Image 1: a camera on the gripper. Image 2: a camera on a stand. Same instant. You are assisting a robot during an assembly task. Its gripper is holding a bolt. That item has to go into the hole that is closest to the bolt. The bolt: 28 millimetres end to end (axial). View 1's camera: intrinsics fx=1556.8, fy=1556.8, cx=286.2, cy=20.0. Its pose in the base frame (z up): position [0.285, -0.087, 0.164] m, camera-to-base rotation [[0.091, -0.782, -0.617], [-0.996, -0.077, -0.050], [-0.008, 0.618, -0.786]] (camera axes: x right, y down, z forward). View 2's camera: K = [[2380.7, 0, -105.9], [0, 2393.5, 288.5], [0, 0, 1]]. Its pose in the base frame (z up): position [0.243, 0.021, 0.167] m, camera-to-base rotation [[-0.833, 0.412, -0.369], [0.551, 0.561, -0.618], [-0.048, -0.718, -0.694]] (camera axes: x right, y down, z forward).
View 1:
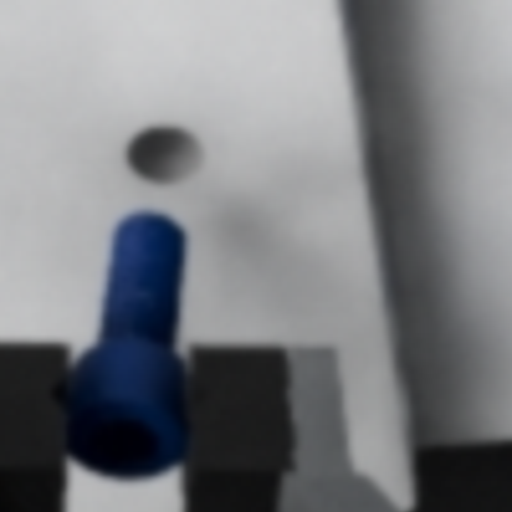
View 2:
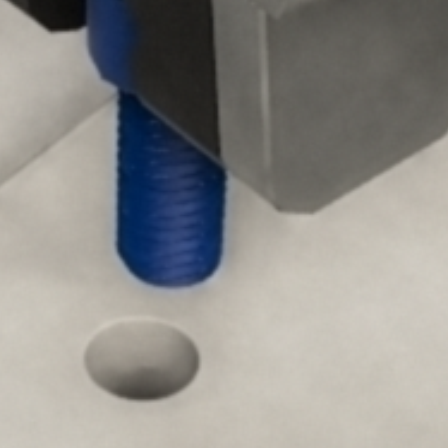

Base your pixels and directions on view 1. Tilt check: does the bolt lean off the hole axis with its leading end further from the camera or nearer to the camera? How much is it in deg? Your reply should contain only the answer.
1 deg further
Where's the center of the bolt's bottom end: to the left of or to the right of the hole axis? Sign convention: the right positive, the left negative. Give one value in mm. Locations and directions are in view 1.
-1
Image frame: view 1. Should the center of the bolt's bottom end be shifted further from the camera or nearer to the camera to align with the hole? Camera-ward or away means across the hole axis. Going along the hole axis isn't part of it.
nearer
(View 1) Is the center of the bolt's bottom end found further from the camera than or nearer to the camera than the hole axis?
further
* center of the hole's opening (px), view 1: (166, 156)
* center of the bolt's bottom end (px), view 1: (150, 236)
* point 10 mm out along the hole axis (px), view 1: (160, 217)
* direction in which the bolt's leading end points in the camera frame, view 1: [0.02, -0.60, 0.80]
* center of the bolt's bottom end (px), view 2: (169, 251)
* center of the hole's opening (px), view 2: (141, 357)
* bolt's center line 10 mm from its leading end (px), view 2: (172, 154)
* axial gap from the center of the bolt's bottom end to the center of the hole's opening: 11 mm
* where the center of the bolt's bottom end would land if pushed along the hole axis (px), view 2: (164, 355)
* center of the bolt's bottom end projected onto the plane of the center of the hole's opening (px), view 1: (158, 166)
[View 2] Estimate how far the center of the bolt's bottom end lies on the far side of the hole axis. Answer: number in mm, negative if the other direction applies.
0
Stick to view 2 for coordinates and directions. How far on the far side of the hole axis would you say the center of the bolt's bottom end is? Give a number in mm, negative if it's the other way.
0
